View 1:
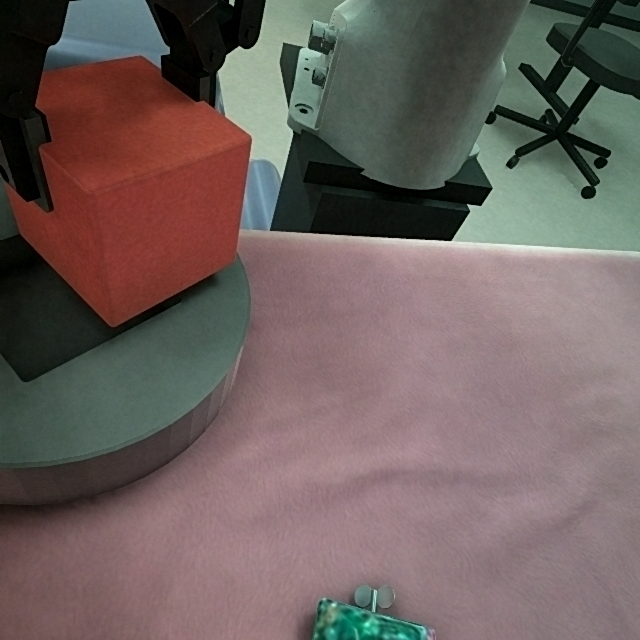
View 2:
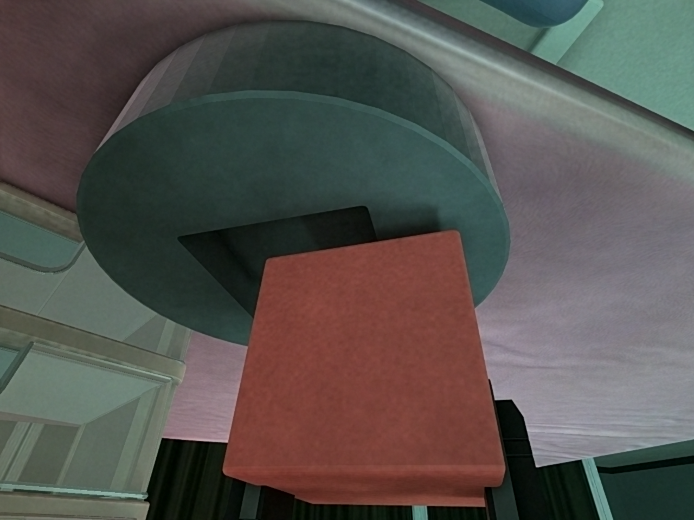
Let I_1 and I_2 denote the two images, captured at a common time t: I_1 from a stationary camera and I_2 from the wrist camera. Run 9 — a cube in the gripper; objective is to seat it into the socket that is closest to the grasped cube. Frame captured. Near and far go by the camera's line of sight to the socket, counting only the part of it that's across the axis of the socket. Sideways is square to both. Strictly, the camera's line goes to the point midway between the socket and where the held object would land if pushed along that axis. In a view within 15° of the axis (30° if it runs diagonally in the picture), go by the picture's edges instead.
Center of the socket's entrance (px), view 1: (63, 283)
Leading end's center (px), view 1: (132, 249)
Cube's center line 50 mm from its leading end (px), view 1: (125, 158)
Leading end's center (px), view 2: (377, 296)
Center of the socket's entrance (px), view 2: (301, 278)
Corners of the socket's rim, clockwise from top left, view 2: (173, 236), (366, 204), (399, 311), (260, 325)
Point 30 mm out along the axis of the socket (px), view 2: (294, 343)
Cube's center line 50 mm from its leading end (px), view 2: (378, 423)
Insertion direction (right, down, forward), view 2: [0.02, -0.81, 0.59]
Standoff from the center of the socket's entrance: 9.7 mm
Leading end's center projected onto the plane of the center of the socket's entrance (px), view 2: (376, 276)
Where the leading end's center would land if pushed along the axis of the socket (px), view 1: (133, 263)

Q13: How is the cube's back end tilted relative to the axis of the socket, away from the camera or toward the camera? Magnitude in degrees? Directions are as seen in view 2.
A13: Toward, 2°

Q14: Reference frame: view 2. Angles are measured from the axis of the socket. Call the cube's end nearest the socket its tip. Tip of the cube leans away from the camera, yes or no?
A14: Yes

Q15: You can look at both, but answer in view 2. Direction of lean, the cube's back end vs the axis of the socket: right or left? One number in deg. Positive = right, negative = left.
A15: -1

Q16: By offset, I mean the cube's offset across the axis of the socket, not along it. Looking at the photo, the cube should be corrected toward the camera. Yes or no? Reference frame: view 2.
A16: No

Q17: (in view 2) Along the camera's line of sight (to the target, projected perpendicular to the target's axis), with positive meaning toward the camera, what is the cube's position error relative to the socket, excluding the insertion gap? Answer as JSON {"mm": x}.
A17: {"mm": 4.0}

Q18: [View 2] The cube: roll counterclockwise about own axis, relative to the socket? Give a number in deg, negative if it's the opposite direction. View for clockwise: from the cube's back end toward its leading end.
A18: 1

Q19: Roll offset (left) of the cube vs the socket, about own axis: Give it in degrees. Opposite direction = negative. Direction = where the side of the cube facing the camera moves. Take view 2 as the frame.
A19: 1

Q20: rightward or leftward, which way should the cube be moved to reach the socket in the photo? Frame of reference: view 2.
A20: leftward

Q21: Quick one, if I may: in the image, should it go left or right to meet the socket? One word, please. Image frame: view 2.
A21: left
